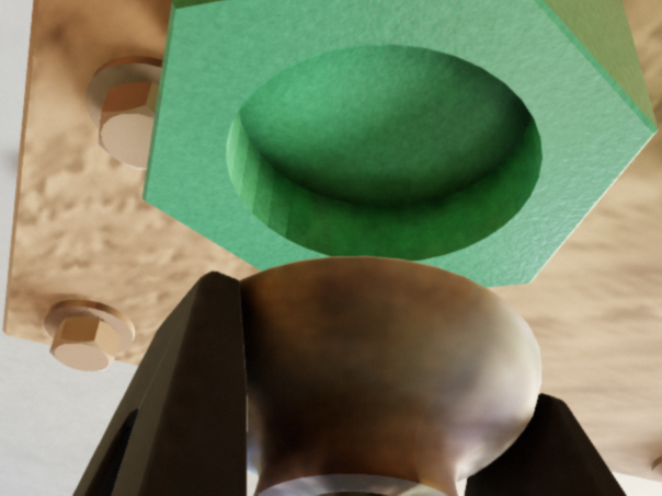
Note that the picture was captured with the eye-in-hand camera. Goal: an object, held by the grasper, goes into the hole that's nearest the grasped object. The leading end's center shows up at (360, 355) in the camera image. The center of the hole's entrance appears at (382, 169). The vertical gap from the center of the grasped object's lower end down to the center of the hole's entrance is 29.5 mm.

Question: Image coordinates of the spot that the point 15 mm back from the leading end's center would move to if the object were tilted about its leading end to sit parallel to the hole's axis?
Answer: (355, 473)
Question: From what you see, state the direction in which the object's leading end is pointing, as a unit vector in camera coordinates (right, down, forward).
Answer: [0.04, -0.76, 0.64]
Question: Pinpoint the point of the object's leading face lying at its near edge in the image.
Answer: (361, 246)
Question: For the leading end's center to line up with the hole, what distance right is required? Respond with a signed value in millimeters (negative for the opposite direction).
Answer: 2.2
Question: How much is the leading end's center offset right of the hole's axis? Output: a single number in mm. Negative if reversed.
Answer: -2.2
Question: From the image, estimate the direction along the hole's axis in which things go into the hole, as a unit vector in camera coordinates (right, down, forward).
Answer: [0.05, -0.78, 0.62]
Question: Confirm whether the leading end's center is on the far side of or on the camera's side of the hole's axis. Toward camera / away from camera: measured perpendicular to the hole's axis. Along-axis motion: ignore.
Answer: Far side
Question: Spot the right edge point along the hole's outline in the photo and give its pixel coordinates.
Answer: (540, 173)
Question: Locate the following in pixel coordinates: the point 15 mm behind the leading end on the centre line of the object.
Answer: (357, 471)
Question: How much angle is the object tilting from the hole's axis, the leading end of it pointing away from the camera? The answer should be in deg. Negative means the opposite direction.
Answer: 1.4
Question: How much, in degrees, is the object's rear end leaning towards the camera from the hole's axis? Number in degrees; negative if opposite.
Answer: 1.4
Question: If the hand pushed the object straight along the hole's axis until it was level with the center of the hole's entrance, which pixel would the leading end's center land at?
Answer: (366, 177)
